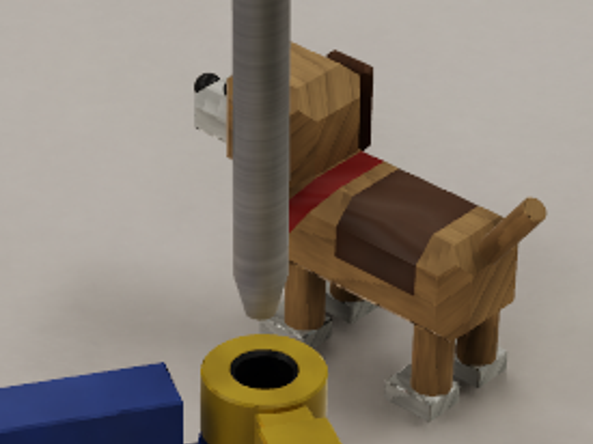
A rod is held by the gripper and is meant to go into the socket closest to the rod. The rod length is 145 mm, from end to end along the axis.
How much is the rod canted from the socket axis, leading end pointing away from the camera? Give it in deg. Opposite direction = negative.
-1
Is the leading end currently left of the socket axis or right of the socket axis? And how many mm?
Left, 0.5 mm
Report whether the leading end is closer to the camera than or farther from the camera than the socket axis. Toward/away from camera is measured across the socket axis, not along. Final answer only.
Farther
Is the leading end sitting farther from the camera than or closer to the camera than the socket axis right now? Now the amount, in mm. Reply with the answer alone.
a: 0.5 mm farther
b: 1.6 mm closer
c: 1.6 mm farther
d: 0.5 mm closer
c
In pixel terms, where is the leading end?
(260, 311)
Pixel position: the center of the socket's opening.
(264, 369)
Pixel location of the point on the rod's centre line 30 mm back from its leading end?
(261, 70)
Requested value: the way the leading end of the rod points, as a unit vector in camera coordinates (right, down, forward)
[0.00, 0.81, 0.58]
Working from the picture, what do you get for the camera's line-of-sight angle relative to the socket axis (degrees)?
55 degrees
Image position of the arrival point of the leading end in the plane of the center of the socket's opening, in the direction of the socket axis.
(259, 360)
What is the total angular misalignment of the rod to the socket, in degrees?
1 degree
